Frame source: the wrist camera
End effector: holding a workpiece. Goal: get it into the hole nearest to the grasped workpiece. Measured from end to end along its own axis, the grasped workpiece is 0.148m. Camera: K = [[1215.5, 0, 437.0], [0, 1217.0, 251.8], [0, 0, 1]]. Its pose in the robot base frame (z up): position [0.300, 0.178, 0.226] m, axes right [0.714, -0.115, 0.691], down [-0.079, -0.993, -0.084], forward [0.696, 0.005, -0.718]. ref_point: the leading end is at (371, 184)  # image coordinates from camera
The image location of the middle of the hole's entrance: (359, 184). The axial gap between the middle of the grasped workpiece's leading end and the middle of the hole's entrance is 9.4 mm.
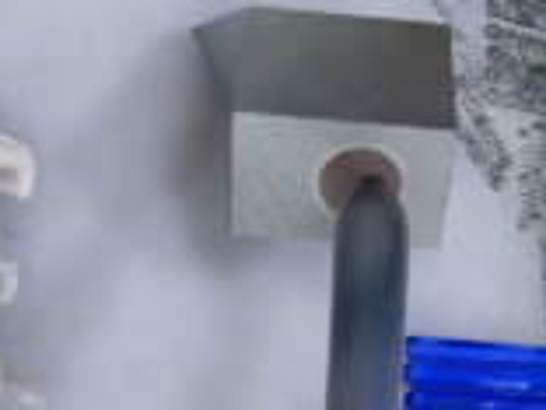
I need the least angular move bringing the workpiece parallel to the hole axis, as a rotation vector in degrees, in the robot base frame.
[-7, 1, -5]
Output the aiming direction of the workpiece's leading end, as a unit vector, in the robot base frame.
[0.51, 0.74, -0.43]
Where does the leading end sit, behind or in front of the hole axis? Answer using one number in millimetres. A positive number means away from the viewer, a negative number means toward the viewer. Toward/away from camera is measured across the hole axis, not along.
-7
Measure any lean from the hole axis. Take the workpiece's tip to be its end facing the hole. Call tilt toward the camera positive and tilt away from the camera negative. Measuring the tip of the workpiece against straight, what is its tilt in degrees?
+9°
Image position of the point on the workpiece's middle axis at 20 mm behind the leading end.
(369, 269)
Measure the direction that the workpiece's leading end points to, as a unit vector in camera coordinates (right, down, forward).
[-0.02, -0.74, 0.67]
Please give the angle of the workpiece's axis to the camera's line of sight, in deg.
45
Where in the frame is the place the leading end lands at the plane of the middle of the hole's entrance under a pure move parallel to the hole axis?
(372, 154)
